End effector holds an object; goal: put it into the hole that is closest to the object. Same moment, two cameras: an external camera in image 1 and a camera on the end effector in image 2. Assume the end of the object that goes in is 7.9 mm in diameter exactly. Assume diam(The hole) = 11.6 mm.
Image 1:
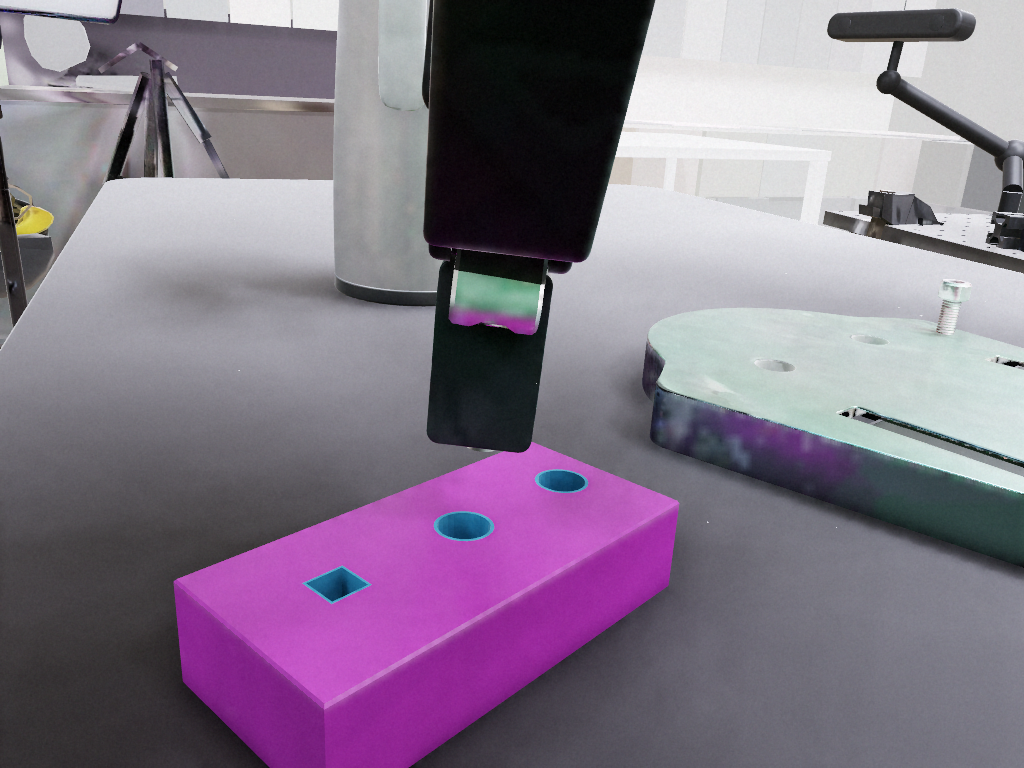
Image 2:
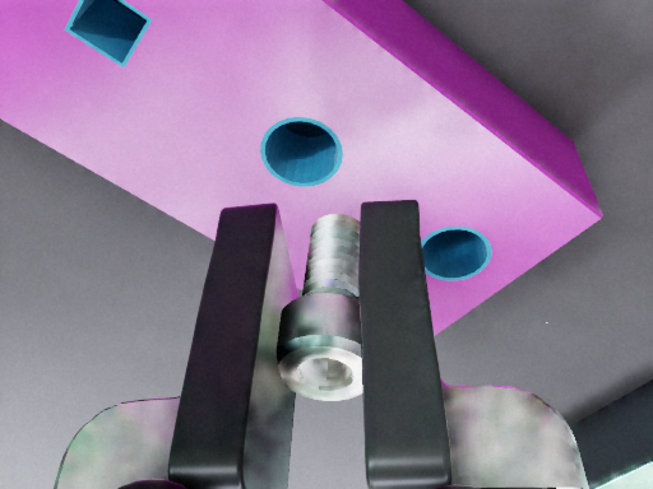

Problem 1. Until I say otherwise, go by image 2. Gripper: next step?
Tilt the object's rear end 4° closer to the camera, pivoting on its leading end. Shift the object 7 mm left and 2 mm closer to the camera. Then push it straight in.
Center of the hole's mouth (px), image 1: [464, 525]
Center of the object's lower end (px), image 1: [481, 444]
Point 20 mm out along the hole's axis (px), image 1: [467, 441]
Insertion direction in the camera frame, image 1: [-0.05, 0.94, 0.33]
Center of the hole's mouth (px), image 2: [301, 153]
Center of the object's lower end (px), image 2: [338, 234]
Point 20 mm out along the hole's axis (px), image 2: [287, 234]
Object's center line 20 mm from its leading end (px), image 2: [327, 350]
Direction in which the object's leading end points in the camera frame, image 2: [0.08, -0.71, 0.70]
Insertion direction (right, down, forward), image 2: [0.06, -0.66, 0.75]
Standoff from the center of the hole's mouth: 17 mm
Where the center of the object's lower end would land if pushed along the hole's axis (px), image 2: [343, 167]
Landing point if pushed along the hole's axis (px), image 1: [478, 512]
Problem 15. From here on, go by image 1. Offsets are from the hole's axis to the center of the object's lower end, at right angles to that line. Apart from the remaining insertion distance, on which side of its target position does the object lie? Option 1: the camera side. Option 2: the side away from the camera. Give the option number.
2
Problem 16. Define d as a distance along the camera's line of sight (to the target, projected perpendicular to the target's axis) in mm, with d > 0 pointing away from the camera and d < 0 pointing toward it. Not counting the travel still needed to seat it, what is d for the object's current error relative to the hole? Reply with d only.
6
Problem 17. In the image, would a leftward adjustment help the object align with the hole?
Yes
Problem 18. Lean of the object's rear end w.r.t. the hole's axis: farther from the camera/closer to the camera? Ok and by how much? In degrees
Closer, 1°
